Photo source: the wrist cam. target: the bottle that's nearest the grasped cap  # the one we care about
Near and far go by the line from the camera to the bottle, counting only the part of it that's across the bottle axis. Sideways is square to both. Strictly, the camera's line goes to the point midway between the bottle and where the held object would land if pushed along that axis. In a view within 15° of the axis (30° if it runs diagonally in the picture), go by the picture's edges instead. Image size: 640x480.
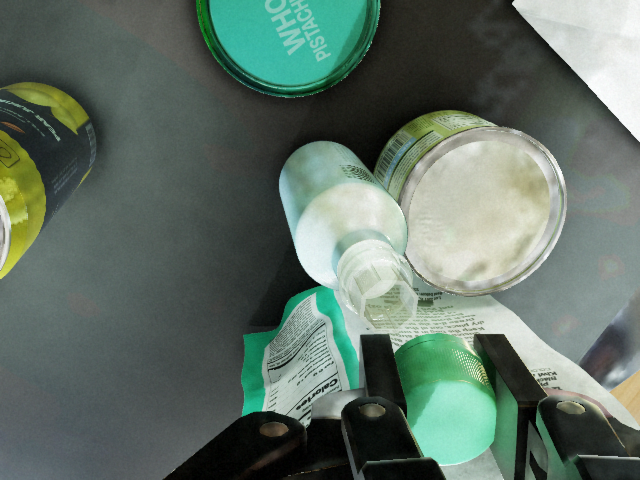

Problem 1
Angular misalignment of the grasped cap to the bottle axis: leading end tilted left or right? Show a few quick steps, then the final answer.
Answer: Leading end at (434, 375)
10 mm back along its center line: (440, 398)
If it were straight, that would be at (446, 397)
The difference has a component of 6.0 px left
At about 4.21 px/mm, that's 6.0 / 4.21 = 1.4 mm
Its rear end leans asin(1.4 / 10) = 8° that way, so its leading end points right
So: right
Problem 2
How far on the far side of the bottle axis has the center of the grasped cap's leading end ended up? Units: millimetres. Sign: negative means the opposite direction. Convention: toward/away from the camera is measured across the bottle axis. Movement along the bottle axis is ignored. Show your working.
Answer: Leading end at (434, 375), bottle at (389, 307)
Gap along the axis ≈ 50.0 mm
Pushed straight on, it lands at (388, 293)
Its miss has a component of 11.9 px closer to the camera
Scale that way ≈ 2.73 px/mm
Offset = 11.9 / 2.73 = 4.4 mm
So: -4.4
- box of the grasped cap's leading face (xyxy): [385, 332, 482, 415]
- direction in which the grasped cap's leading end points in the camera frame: [0.01, -0.37, 0.93]
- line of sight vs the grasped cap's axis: 34°
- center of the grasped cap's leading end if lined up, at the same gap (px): (434, 391)
